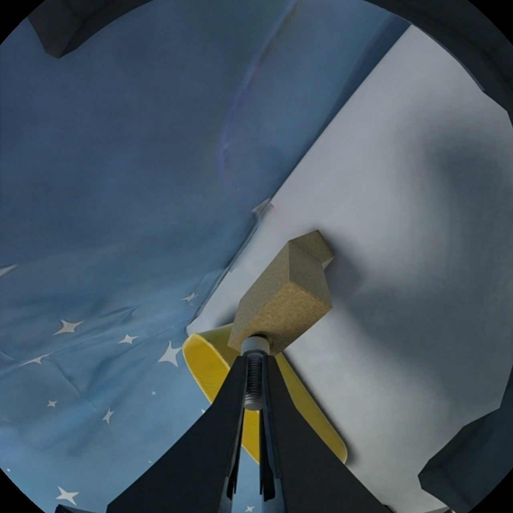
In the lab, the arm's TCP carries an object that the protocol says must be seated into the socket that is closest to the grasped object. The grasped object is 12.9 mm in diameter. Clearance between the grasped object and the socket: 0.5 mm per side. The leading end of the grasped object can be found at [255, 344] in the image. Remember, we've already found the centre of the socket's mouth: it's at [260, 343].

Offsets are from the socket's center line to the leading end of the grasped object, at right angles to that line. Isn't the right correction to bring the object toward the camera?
No
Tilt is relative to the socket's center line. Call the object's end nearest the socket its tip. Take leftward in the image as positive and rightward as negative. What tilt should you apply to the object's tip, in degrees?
-5°
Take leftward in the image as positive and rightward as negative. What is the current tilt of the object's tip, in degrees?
5°
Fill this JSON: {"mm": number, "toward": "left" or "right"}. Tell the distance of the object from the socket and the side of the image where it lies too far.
{"mm": 2, "toward": "left"}
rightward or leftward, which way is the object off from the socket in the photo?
leftward
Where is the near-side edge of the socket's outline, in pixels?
[261, 333]
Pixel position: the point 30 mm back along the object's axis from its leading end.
[253, 400]
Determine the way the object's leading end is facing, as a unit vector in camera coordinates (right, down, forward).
[0.02, -0.46, 0.89]
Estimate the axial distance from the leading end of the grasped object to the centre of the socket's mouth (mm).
4 mm
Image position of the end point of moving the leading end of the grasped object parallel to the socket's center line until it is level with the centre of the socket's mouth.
[256, 339]
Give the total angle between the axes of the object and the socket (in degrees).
5°
